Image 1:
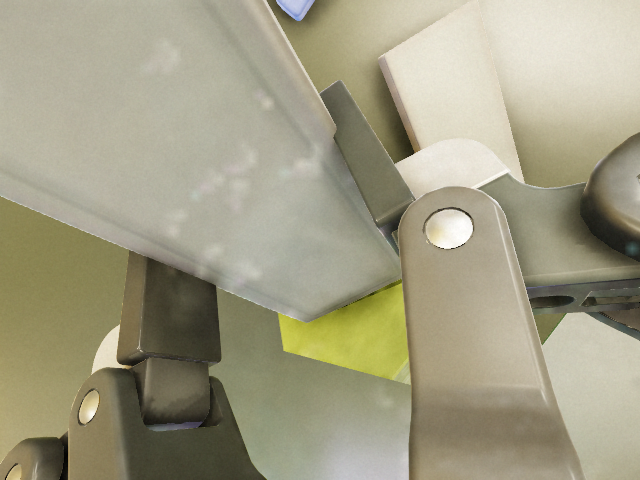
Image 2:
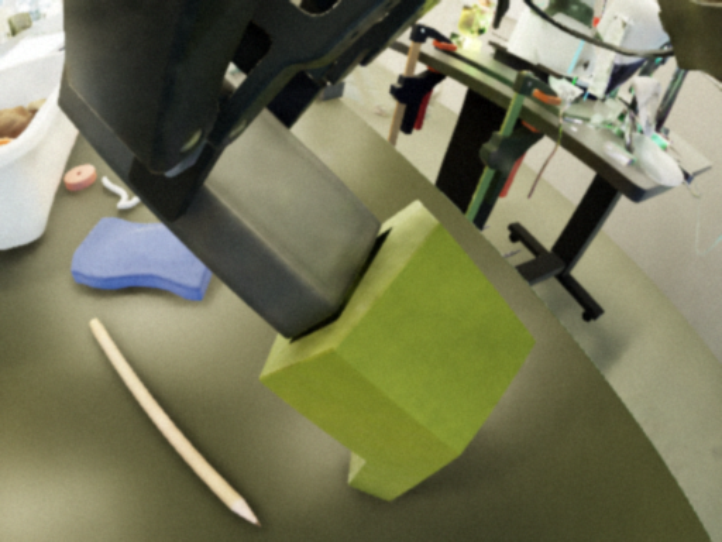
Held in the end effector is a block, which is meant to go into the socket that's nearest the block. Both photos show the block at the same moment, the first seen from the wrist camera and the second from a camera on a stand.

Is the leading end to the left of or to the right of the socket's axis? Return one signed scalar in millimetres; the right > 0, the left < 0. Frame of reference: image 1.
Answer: -1.9

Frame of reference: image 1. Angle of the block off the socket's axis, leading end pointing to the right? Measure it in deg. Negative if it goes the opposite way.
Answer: 1

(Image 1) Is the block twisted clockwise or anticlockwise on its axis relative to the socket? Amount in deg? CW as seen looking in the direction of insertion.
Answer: Anticlockwise, 3 degrees

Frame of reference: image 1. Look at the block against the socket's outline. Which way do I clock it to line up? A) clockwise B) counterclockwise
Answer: A

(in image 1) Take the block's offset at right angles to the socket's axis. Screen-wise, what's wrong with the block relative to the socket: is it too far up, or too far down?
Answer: It's too far down on the screen.

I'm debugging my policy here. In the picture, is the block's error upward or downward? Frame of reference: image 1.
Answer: Downward

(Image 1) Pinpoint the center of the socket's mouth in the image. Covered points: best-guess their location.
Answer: (353, 265)

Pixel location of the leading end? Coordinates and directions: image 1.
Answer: (348, 269)

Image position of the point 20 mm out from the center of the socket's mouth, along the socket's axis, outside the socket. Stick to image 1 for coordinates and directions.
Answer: (335, 245)

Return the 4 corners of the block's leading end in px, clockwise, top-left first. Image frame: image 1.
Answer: (292, 267), (387, 216), (417, 272), (307, 325)

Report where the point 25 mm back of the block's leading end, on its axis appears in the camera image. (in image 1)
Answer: (321, 245)

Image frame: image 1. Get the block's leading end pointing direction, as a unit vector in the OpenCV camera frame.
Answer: [0.45, 0.43, 0.78]

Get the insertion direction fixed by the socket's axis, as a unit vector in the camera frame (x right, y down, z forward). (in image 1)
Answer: [0.44, 0.43, 0.79]

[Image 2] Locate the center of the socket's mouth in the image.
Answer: (342, 282)

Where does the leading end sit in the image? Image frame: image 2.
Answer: (339, 281)

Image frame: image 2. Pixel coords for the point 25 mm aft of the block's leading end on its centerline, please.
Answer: (289, 233)

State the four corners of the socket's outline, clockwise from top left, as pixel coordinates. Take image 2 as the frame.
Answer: (345, 258), (394, 224), (338, 319), (286, 346)

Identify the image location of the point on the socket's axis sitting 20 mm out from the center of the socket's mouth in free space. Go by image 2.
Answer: (304, 244)

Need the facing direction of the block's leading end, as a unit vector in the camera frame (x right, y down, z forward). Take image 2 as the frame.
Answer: [0.69, 0.68, 0.25]

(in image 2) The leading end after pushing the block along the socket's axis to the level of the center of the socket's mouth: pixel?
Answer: (343, 285)

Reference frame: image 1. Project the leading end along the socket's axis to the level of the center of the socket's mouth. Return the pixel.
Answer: (349, 271)

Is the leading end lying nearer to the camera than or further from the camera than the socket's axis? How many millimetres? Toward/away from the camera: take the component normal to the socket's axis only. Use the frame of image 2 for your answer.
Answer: Nearer, 3.3 mm

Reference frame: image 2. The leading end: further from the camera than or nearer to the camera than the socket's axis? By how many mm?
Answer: Nearer, 3.3 mm
